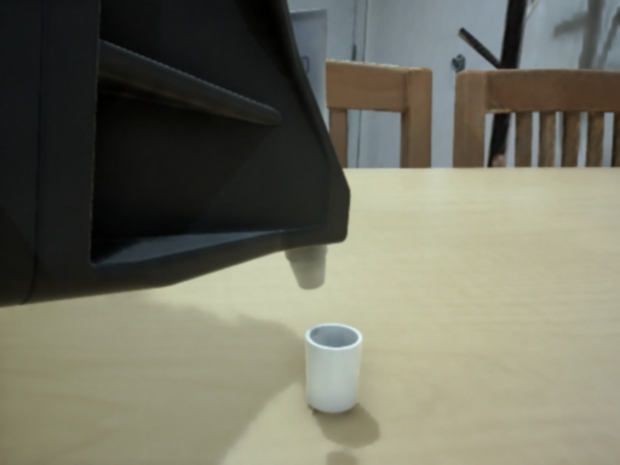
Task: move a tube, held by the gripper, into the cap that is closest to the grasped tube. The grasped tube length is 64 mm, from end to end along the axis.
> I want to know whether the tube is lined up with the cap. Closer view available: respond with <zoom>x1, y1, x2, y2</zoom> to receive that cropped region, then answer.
<zoom>220, 230, 380, 390</zoom>
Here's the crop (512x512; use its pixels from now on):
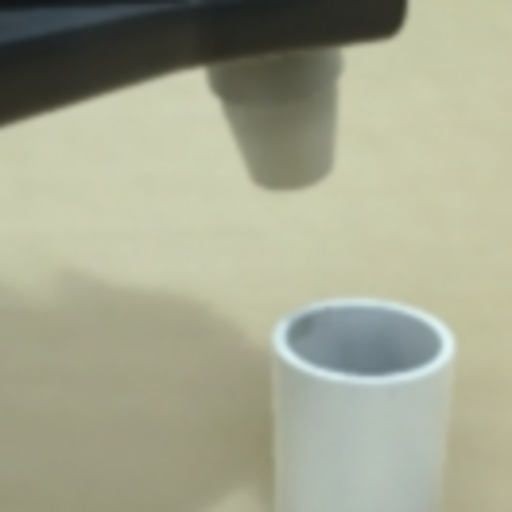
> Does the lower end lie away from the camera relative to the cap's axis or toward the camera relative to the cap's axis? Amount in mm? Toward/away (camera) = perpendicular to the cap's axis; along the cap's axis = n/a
Toward, 2.8 mm
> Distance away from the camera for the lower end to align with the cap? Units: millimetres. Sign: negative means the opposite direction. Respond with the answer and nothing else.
2.8
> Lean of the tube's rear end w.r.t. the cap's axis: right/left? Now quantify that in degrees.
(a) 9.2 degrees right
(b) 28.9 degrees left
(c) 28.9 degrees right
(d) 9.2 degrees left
d
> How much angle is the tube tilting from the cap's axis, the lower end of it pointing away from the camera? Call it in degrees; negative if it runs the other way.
11.0
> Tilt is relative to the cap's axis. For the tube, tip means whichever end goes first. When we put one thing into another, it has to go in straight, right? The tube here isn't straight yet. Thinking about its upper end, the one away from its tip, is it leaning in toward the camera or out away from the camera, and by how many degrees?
In toward the camera, 11.0 degrees.
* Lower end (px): [292, 172]
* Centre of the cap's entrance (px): [363, 339]
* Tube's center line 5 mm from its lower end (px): [283, 118]
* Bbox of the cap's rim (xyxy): [286, 305, 442, 376]
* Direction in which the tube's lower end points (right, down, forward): [0.13, 0.89, 0.44]
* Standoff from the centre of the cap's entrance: 15.5 mm
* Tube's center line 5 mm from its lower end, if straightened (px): [294, 112]
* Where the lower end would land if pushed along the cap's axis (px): [286, 351]
